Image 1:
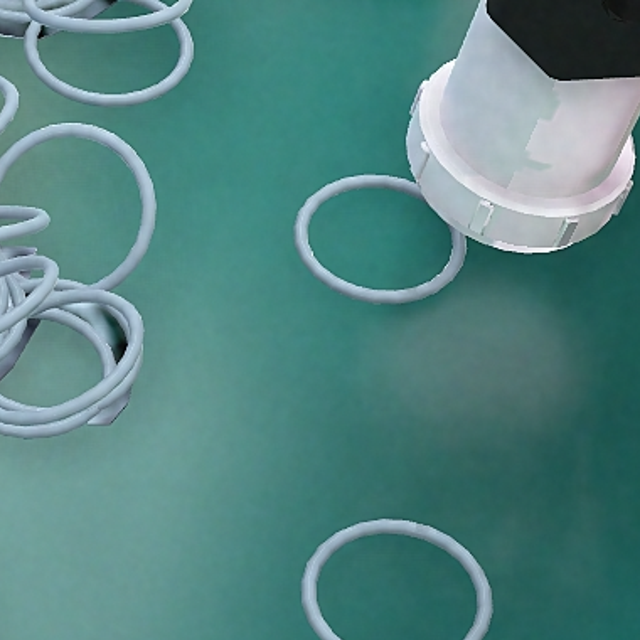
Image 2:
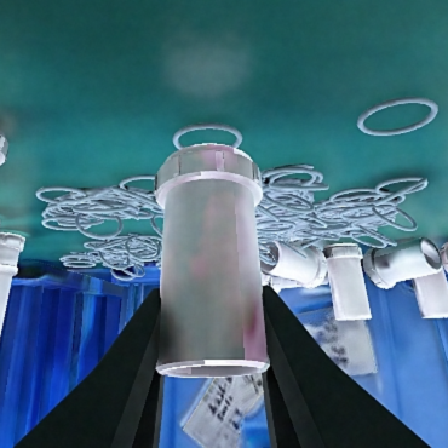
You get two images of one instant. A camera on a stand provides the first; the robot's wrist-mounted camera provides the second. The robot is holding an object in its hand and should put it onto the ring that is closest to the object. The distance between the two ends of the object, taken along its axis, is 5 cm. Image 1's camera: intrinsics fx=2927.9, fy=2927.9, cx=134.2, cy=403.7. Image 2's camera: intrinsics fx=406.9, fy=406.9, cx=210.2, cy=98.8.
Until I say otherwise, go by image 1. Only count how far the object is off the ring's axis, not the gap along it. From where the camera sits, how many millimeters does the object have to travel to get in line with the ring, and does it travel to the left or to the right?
15 mm, to the left
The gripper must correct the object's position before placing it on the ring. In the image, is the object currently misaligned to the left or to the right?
To the right
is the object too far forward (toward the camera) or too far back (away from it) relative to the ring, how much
too far forward, 1 mm
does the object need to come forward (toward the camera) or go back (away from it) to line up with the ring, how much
back, 1 mm
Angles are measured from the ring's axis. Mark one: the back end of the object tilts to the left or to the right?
right
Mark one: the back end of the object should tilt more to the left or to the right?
left
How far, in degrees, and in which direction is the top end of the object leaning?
9° to the right
